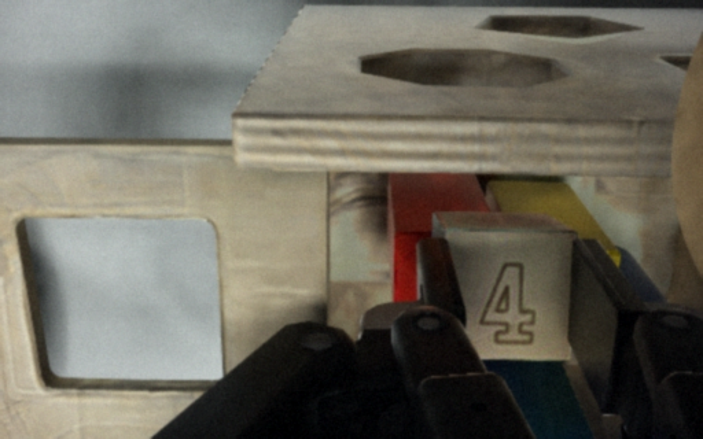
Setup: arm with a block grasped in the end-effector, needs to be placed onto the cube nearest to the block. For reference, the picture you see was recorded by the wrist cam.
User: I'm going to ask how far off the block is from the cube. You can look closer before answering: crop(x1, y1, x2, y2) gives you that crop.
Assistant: crop(290, 90, 610, 410)
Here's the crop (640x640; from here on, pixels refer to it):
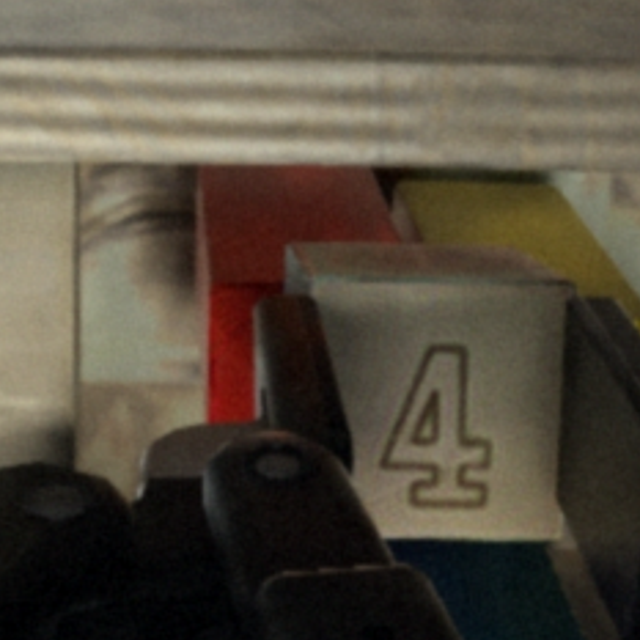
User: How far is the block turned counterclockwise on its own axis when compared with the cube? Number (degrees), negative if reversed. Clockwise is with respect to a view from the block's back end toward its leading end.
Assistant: -1.5
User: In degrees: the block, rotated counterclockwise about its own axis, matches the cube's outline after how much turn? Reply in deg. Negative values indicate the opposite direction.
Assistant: 1.5
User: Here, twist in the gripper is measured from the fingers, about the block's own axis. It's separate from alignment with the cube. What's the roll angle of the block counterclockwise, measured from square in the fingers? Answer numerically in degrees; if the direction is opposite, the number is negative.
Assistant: -1.1
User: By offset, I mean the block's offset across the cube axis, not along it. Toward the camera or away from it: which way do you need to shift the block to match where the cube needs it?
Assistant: Away
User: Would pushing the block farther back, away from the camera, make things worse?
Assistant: No
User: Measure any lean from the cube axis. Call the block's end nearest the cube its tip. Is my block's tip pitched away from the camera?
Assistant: Yes.
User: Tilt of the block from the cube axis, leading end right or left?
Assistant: left
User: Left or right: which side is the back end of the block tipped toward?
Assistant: Right
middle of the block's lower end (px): (396, 356)
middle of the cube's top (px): (313, 379)
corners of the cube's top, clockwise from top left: (208, 283), (425, 282), (413, 471), (207, 472)
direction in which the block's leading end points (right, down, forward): [0.02, -0.15, 0.99]
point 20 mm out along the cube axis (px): (329, 452)
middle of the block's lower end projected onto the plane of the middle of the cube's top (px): (382, 317)
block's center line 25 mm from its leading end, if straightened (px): (430, 454)
